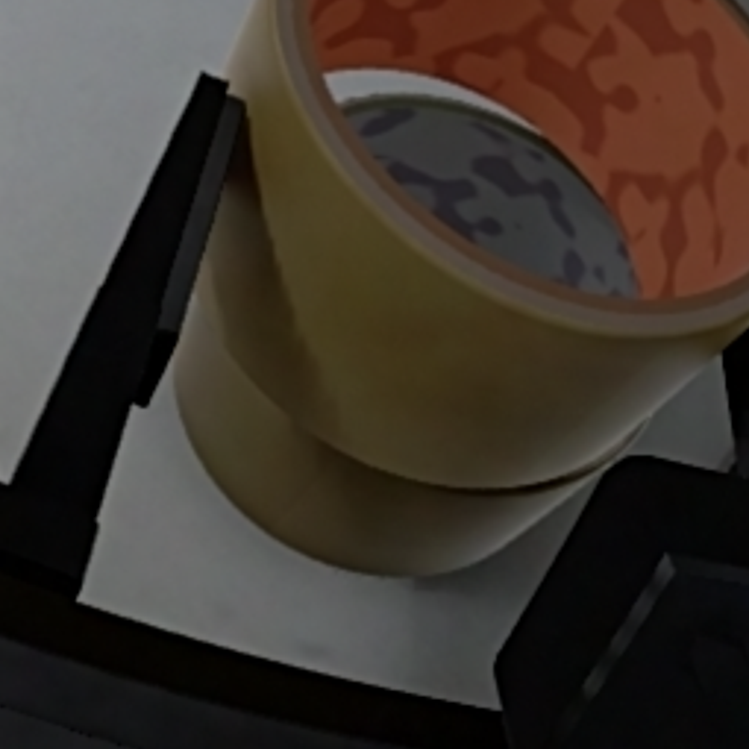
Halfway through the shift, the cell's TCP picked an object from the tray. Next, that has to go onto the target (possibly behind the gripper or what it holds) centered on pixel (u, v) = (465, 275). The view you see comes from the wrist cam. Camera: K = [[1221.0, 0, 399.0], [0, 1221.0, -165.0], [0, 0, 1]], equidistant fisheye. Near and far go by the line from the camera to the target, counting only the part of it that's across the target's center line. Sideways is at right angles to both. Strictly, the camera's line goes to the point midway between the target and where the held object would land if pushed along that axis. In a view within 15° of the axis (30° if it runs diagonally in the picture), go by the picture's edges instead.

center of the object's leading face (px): (436, 246)
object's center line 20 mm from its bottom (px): (488, 177)
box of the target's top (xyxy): [232, 89, 674, 496]
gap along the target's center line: 14.5 mm
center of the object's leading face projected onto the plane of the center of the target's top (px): (405, 289)
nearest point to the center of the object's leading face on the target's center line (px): (498, 232)

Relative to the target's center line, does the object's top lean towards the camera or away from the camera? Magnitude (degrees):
2° away

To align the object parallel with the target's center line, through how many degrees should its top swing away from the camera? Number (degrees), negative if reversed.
-2

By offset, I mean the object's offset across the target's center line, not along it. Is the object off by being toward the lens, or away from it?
Toward the lens, 10.7 mm.

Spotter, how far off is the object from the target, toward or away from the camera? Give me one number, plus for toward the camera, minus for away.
+10.7 mm
